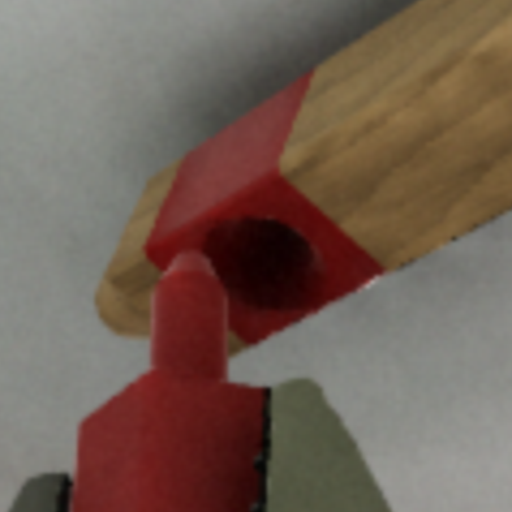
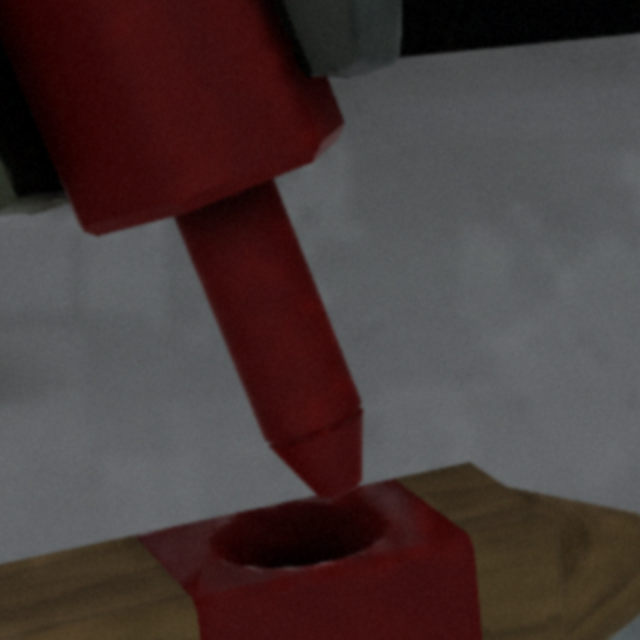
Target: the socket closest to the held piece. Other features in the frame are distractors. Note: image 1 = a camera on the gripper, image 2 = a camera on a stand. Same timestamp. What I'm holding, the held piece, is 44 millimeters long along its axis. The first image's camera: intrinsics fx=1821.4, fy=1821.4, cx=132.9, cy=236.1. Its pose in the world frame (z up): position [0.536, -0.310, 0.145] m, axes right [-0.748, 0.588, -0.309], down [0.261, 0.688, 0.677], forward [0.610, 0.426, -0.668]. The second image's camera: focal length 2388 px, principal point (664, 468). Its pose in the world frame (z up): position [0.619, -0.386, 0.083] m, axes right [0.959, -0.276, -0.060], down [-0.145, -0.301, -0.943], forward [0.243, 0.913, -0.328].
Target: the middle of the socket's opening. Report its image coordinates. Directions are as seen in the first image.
(264, 264)

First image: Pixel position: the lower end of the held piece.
(190, 261)

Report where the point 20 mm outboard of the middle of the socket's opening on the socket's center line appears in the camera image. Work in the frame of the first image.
(206, 418)

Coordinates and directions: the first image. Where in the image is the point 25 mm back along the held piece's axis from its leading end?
(185, 463)

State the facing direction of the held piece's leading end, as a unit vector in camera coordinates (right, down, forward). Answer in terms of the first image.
[0.04, -0.67, 0.74]

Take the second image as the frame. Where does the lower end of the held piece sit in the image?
(341, 491)

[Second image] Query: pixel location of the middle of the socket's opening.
(298, 534)

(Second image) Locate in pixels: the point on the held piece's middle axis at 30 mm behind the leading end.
(173, 71)

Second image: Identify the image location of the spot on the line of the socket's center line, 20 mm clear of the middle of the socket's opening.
(266, 260)

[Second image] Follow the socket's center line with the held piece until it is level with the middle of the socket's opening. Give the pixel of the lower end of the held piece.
(349, 559)

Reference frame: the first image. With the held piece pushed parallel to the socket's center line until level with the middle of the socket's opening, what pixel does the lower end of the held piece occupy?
(205, 225)

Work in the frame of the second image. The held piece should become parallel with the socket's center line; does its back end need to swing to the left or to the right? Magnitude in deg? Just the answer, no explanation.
right, 15°

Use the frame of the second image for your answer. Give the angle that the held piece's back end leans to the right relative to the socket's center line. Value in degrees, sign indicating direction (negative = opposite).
-15

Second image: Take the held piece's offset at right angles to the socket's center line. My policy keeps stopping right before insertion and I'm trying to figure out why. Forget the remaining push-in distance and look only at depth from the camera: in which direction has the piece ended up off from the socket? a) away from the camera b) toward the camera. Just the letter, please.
b

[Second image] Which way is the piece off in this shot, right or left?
It's off to the right.

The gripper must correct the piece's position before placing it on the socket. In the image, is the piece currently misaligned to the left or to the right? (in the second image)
To the right

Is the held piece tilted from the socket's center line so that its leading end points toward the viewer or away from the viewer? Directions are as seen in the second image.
toward
